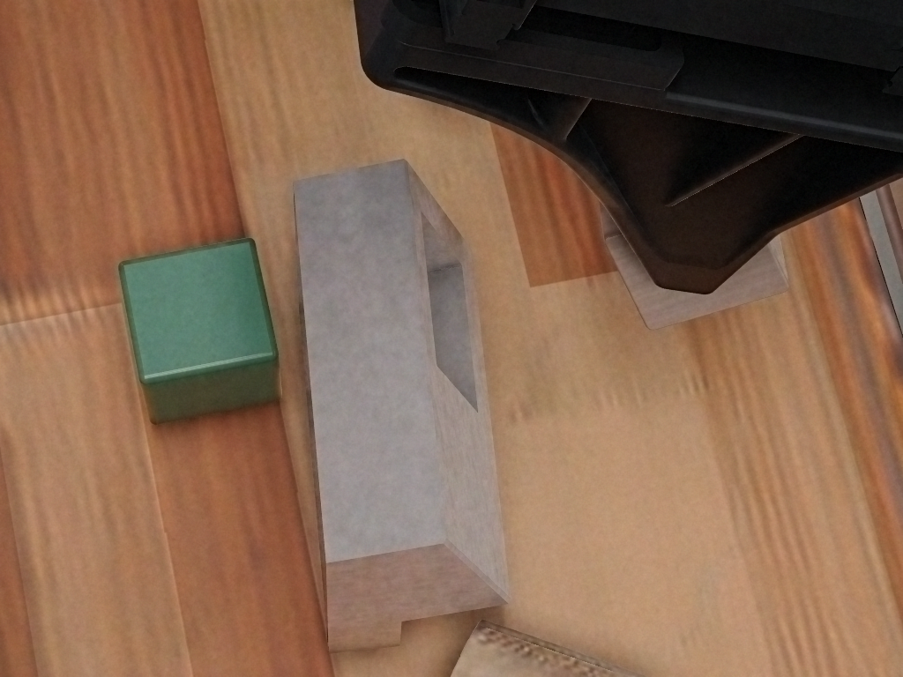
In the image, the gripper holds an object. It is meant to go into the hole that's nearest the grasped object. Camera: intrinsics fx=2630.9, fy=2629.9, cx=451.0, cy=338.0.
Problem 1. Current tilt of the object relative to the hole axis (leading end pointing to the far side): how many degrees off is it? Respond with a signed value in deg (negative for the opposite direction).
1
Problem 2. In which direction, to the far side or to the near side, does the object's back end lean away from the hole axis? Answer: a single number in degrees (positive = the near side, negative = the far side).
1
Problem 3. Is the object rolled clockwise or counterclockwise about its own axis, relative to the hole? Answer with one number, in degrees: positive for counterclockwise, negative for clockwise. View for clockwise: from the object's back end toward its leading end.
-21
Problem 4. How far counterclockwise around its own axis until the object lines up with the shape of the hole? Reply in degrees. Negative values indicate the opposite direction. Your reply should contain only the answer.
21
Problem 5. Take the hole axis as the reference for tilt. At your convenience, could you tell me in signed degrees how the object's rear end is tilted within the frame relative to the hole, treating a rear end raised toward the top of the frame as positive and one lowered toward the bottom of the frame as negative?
+6°
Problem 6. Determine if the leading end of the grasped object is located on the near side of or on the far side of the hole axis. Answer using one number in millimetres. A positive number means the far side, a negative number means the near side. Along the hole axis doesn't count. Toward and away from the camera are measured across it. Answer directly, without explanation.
1
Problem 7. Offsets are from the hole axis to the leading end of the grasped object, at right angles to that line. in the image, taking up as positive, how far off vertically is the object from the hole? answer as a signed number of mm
+10 mm
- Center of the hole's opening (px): [449, 313]
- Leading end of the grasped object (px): [617, 231]
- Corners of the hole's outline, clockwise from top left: [420, 209], [462, 265], [478, 413], [436, 365]
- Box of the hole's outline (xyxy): [420, 209, 478, 413]
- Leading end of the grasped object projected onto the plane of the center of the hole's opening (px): [442, 265]
